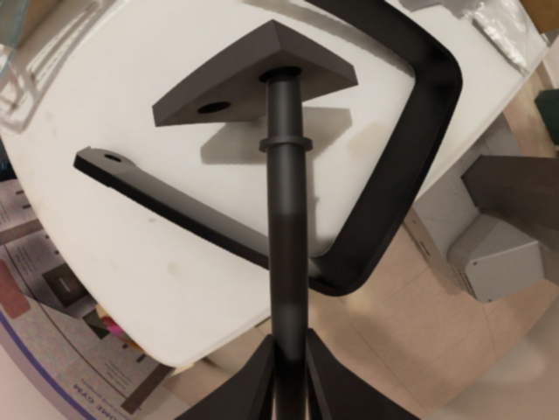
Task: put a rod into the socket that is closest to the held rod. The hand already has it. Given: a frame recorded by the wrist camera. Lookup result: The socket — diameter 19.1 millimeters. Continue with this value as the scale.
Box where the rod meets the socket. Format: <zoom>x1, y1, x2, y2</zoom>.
<zoom>220, 40, 360, 180</zoom>
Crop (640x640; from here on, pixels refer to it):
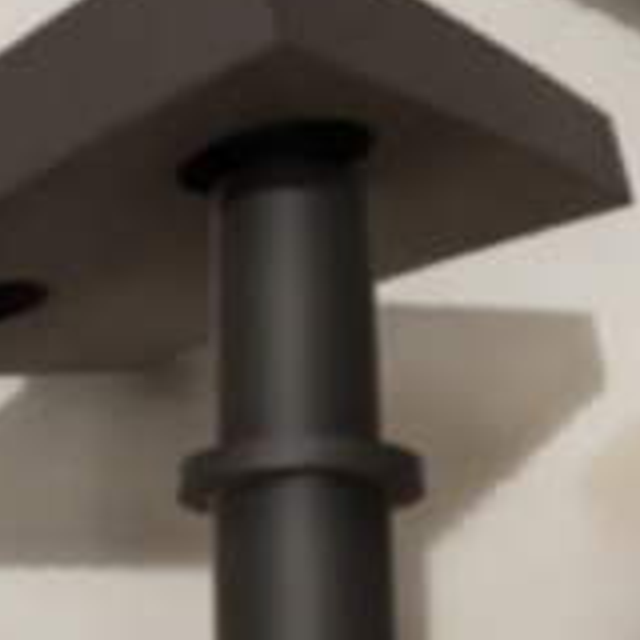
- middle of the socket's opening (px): (276, 158)
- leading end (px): (291, 195)
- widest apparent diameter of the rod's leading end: 157 px
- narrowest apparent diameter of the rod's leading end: 71 px
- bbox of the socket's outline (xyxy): [176, 118, 375, 195]
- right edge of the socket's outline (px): (376, 137)
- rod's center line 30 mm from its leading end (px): (301, 502)
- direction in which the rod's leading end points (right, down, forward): [-0.03, -1.00, -0.01]
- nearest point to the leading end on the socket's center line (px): (286, 198)
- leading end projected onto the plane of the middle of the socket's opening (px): (281, 155)
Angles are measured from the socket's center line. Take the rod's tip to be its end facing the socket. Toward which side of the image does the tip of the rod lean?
Right
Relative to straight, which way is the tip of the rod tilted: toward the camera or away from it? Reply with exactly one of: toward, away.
away
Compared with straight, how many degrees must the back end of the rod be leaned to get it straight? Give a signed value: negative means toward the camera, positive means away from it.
+11°
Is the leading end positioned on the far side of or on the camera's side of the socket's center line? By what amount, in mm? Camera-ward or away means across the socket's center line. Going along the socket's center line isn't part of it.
camera's side, 0.8 mm
